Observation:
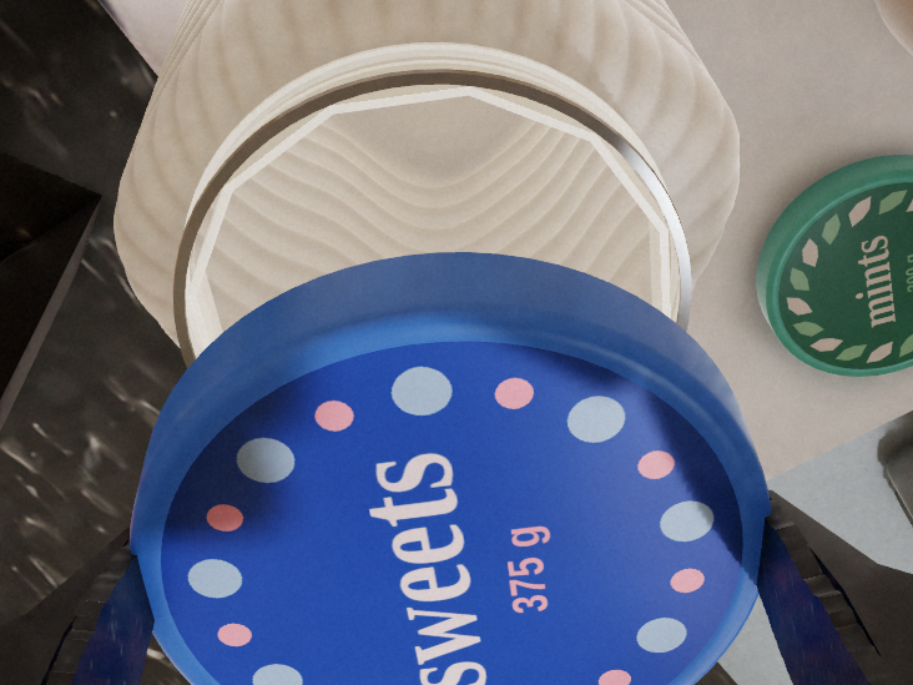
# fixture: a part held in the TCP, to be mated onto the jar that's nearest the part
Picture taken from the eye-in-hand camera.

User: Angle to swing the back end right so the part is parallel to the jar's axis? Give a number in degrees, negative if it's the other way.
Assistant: +1

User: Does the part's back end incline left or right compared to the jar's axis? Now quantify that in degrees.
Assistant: left, 1 deg

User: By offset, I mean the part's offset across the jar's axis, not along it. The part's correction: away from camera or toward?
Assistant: Toward the camera.

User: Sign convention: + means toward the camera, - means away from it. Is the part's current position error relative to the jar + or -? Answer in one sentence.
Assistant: The error is -.

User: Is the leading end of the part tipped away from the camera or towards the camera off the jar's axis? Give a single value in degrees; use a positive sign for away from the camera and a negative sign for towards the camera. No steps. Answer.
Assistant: -1

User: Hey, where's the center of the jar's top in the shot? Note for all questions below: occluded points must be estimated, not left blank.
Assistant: (435, 319)

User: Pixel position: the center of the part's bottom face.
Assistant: (451, 514)

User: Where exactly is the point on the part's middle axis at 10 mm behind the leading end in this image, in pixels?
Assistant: (454, 564)

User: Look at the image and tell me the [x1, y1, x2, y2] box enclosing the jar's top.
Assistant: [171, 73, 692, 512]

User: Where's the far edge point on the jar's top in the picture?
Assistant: (450, 514)

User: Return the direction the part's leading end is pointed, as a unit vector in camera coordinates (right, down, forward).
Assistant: [-0.05, -0.55, 0.83]

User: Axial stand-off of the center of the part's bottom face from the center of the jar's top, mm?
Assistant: 34.7 mm

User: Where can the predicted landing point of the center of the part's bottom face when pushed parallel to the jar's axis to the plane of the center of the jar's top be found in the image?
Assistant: (440, 376)
